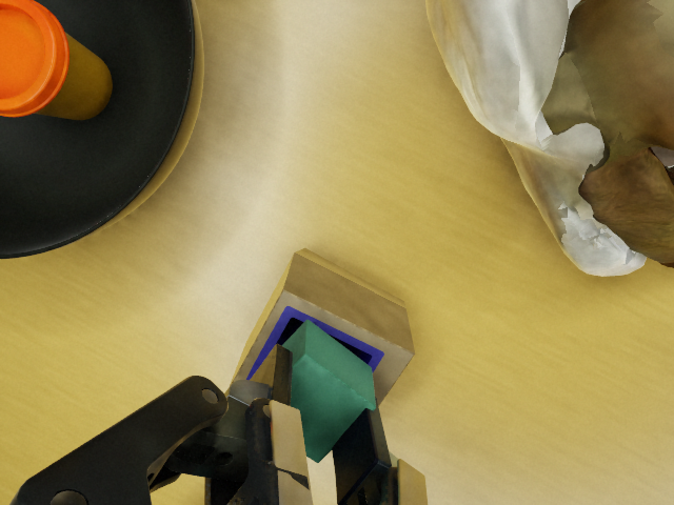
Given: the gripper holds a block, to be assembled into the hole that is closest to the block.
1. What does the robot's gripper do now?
Swing the block's back end 4.5° left, pivoting on its leading end. Twist it 13.9° counterclockwise, as seen from its back end. Shift the block 2 mm to the far side. Then guide it straight in.
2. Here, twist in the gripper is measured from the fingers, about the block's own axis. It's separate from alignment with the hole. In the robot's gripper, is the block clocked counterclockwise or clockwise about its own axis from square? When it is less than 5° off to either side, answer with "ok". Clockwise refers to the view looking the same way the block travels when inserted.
Clockwise
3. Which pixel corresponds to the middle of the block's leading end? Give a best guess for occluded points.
(313, 370)
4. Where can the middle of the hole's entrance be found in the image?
(313, 370)
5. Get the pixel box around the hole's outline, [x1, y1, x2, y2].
[253, 316, 375, 419]
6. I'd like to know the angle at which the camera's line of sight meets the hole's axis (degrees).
34.3°
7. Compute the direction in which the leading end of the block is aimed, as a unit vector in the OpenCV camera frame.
[-0.05, -0.35, 0.93]
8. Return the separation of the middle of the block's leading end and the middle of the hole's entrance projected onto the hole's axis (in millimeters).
3 mm
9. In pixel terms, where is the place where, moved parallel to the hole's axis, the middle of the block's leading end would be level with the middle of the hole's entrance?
(314, 366)
